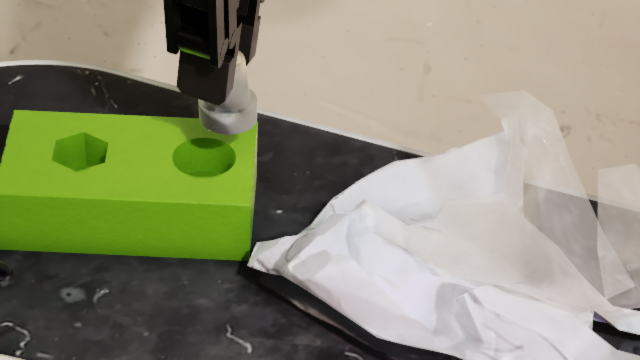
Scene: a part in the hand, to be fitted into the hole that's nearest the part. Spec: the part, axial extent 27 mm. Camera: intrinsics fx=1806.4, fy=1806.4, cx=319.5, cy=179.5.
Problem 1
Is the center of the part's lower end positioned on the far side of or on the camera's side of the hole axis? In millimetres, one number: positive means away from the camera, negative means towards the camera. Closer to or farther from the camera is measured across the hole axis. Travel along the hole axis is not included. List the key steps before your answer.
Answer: Bottom at (228, 118), hole at (204, 157)
Gap along the axis ≈ 20.8 mm
Pushed straight in, it lands at (227, 163)
Its miss has a component of 6.3 px towards the camera
Scale that way ≈ 1.79 px/mm
Offset = 6.3 / 1.79 = 3.5 mm
Answer: -3.5
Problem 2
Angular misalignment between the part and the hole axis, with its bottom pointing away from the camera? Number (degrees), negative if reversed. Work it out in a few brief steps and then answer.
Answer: If it were straight, the part would be seen about 51° from end-on
It's seen about 55° from end-on
Its back end leans 55 - 51 = 4° away from the camera, so its bottom points towards the camera
Answer: -4
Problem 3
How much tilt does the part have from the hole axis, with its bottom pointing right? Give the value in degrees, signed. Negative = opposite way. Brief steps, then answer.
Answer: Bottom at (228, 118)
10 mm back along its center line: (228, 95)
If it were straight, that would be at (228, 96)
The difference has a component of 0.4 px right
At about 2.85 px/mm, that's 0.4 / 2.85 = 0.1 mm
Its back end leans asin(0.1 / 10) = 1° that way, so its bottom points left
Answer: -1
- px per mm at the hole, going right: 2.8
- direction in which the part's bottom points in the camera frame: [-0.05, 0.80, 0.60]
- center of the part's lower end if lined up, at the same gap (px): (203, 112)
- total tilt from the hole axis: 4°
